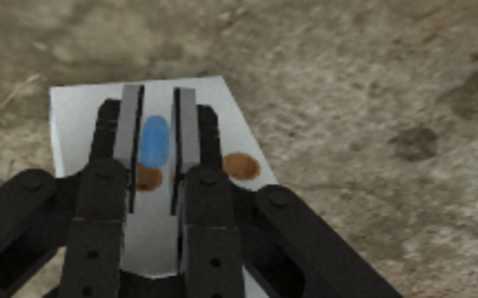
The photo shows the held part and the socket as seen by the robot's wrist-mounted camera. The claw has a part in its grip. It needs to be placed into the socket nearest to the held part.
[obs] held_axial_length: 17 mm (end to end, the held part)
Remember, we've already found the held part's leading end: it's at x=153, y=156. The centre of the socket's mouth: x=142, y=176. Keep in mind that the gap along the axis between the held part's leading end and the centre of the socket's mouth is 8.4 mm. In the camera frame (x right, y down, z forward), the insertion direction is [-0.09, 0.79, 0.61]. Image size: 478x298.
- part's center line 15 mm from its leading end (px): x=156, y=127
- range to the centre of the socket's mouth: 21.7 cm
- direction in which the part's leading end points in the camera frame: [-0.07, 0.74, 0.67]
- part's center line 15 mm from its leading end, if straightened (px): x=157, y=124
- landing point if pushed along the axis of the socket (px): x=151, y=173
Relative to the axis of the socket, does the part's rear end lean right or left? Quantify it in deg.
left, 1°
